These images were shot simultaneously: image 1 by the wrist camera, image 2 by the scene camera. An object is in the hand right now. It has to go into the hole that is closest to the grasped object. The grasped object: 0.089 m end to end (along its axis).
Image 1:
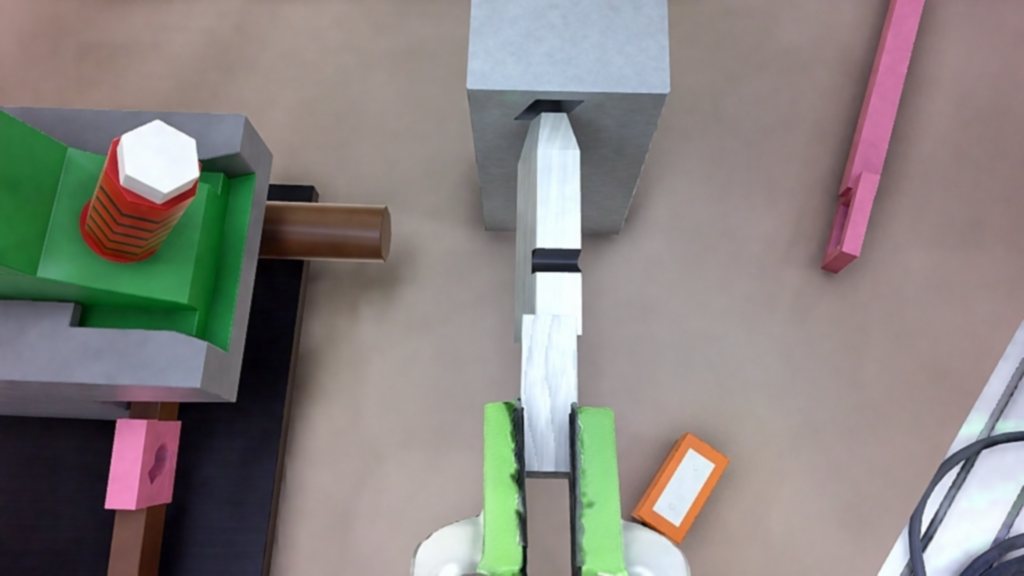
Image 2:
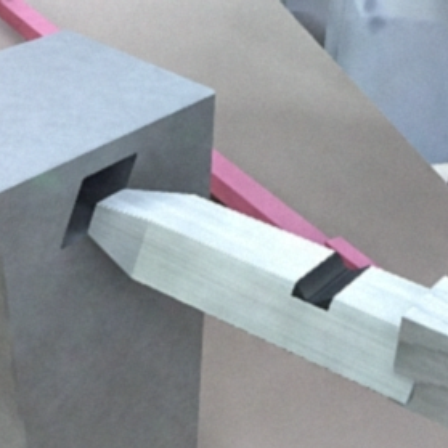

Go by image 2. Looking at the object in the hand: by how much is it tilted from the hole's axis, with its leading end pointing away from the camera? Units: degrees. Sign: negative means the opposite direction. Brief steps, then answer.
If it were straight, the object would be seen about 53° from end-on
It's seen about 51° from end-on
Its tail end leans 53 - 51 = 2° nearer to the camera, so its leading end points further from the camera
Answer: +2
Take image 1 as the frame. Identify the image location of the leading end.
(548, 116)
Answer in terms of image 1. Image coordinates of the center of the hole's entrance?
(548, 110)
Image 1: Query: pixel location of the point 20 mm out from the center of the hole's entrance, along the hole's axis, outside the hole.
(546, 182)
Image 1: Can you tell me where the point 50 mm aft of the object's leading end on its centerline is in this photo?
(547, 302)
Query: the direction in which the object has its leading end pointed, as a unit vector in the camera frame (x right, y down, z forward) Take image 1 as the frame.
[0.02, -0.94, 0.34]
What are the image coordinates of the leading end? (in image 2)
(104, 210)
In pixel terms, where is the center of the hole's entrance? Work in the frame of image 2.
(99, 200)
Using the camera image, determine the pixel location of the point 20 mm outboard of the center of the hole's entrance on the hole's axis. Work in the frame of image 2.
(198, 250)
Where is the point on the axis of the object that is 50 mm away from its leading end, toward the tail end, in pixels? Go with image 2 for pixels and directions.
(378, 328)
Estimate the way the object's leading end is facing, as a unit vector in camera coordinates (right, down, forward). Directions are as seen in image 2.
[-0.83, -0.40, 0.40]
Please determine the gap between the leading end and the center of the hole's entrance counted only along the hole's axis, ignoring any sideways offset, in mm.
0.9 mm
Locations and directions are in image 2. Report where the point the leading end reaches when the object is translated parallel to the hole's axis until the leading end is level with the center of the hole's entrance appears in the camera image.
(100, 208)
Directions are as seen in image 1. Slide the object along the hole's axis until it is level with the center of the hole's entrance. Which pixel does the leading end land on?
(548, 113)
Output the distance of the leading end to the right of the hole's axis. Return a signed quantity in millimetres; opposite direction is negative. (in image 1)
+0.1
